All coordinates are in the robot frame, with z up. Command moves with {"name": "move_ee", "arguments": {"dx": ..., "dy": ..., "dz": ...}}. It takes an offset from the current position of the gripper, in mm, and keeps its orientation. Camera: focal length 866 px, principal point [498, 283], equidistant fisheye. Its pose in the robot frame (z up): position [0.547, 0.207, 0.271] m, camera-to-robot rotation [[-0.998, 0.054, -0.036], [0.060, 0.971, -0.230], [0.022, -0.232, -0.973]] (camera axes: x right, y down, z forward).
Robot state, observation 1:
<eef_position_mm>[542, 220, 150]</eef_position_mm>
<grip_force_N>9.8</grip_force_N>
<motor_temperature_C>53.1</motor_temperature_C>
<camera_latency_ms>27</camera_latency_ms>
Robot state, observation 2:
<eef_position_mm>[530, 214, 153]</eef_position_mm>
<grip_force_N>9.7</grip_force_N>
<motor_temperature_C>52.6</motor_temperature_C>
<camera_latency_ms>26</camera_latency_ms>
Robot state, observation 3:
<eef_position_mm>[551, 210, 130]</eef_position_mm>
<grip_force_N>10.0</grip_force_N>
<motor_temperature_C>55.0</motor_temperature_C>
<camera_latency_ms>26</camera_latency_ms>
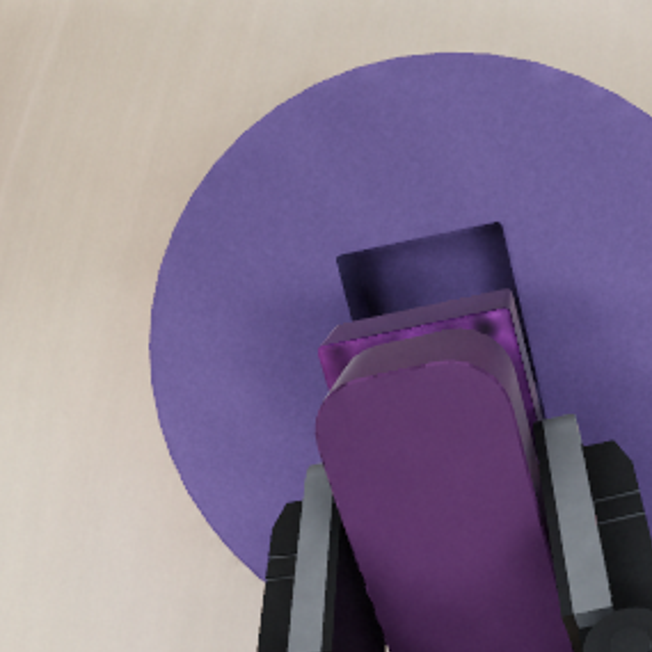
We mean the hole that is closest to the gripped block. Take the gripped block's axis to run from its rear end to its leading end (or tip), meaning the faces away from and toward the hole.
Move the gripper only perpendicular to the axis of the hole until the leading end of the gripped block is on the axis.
{"name": "move_ee", "arguments": {"dx": 5, "dy": -4, "dz": 1}}
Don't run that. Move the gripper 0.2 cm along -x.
{"name": "move_ee", "arguments": {"dx": -2, "dy": 0, "dz": 0}}
